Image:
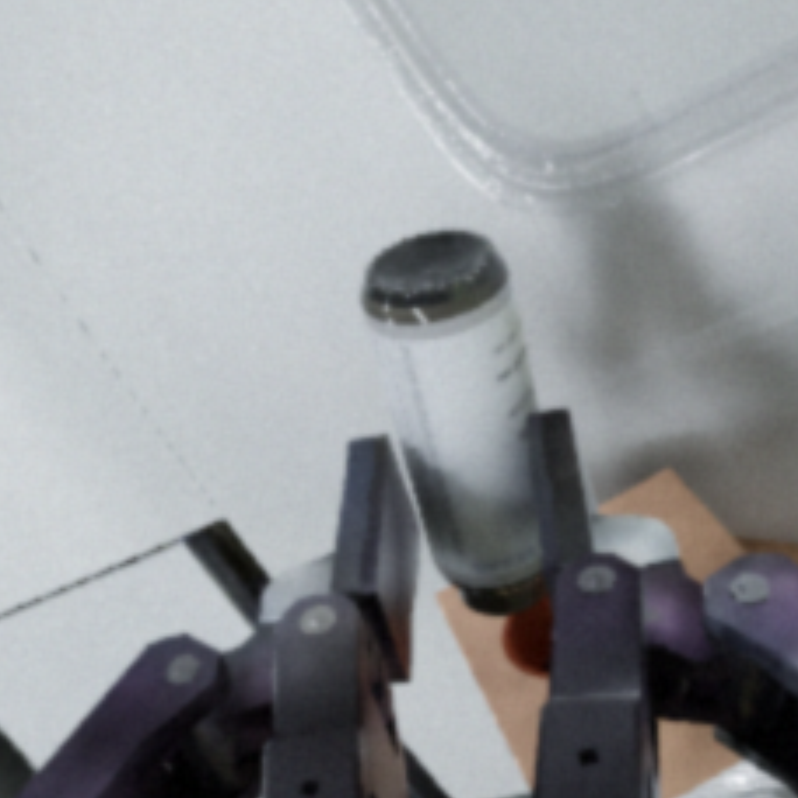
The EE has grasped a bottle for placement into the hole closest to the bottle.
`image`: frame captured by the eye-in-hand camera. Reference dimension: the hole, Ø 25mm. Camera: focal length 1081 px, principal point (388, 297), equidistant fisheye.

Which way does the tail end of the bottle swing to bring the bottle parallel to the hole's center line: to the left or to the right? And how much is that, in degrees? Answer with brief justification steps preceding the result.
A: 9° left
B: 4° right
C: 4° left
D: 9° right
Leading end at (505, 581)
50 mm back along its center line: (454, 366)
If it were straight, that would be at (407, 381)
The difference has a component of 49.1 px to the right
At about 6.13 px/mm, that's 49.1 / 6.13 = 8.0 mm
Its tail end leans asin(8.0 / 50) = 9° that way, so its leading end points to the left
Answer: A

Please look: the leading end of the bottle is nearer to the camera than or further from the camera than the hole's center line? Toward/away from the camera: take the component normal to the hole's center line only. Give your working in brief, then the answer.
Leading end at (505, 581), hole at (565, 624)
Gap along the axis ≈ 25.2 mm
Pushed straight in, it lands at (543, 658)
Its miss has a component of 22.0 px nearer to the camera
Scale that way ≈ 3.52 px/mm
Offset = 22.0 / 3.52 = 6.2 mm
Answer: Nearer
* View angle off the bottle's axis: 46°
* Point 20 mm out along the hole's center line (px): (537, 562)
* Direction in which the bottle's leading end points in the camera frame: [0.23, 0.85, 0.48]
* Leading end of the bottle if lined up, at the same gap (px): (529, 545)
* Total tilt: 9°
